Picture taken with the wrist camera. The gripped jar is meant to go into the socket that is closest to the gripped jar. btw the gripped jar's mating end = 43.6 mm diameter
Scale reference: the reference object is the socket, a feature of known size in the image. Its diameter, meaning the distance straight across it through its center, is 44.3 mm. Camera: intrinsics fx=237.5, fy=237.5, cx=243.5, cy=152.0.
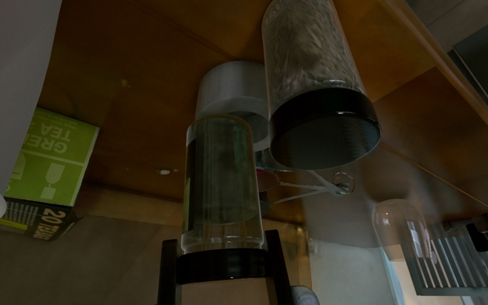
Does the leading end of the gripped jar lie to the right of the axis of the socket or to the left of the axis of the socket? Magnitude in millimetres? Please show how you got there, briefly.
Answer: Leading end at (219, 132), socket at (241, 129)
Gap along the axis ≈ 13.5 mm
Pushed straight in, it lands at (220, 116)
Its miss has a component of 21.2 px to the left
Scale that way ≈ 1.35 px/mm
Offset = 21.2 / 1.35 = 15.7 mm
Final answer: left, 15.7 mm
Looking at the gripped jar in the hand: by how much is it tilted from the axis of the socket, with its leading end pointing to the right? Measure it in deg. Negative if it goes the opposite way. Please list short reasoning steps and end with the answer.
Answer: Leading end at (219, 132)
50 mm back along its center line: (221, 203)
If it were straight, that would be at (216, 203)
The difference has a component of 5.7 px to the right
At about 1.74 px/mm, that's 5.7 / 1.74 = 3.3 mm
Its back end leans asin(3.3 / 50) = 4° that way, so its leading end points to the left
Final answer: -4
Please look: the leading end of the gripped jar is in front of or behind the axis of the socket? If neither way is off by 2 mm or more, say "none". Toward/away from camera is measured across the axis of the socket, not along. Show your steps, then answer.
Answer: Leading end at (219, 132), socket at (241, 129)
Gap along the axis ≈ 13.5 mm
Pushed straight in, it lands at (220, 116)
Its miss has a component of 12.3 px toward the viewer
Scale that way ≈ 0.83 px/mm
Offset = 12.3 / 0.83 = 14.8 mm
Final answer: in front
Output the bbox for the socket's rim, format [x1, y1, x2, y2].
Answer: [212, 111, 270, 145]
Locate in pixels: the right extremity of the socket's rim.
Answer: (270, 130)
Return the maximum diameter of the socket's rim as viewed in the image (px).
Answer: 58 px
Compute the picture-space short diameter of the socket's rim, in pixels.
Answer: 34 px
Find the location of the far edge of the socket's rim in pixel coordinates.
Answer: (240, 145)
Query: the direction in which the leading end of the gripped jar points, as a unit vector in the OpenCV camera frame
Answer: [-0.07, -0.87, 0.49]
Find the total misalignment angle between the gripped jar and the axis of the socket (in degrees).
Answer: 4°
